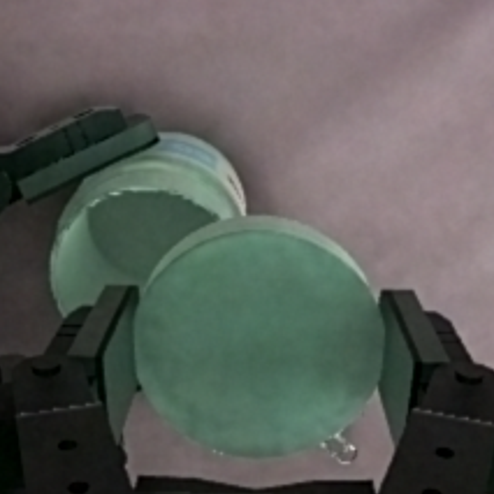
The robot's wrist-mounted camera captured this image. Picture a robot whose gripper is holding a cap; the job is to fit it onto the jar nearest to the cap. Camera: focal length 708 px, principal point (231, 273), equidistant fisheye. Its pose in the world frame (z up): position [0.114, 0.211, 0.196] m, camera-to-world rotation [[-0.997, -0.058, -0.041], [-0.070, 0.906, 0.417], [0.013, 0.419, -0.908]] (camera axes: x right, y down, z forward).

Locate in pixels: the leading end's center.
(257, 328)
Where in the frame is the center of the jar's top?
(143, 277)
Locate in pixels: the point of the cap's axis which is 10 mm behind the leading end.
(256, 348)
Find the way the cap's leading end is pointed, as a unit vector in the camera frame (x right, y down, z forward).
[0.05, -0.35, 0.94]
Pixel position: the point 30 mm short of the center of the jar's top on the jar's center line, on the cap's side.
(128, 343)
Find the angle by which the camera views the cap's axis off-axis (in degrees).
25 degrees
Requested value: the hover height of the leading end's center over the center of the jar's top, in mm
7.6 mm
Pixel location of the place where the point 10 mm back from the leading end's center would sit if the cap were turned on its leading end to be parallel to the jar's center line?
(259, 351)
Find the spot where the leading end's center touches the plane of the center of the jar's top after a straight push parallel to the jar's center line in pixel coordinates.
(256, 313)
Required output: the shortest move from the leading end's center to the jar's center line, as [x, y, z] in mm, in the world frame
[26.8, -7.5, 0.0]
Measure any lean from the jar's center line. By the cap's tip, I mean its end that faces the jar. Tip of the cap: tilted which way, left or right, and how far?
4° to the right
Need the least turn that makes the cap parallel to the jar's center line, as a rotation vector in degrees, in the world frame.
[-4, -4, 0]
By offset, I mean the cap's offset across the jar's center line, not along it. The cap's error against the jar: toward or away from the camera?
Away
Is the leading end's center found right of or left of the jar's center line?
right
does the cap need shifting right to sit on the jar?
no
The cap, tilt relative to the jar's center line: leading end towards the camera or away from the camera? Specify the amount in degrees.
away, 4 degrees
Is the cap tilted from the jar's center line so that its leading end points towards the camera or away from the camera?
away
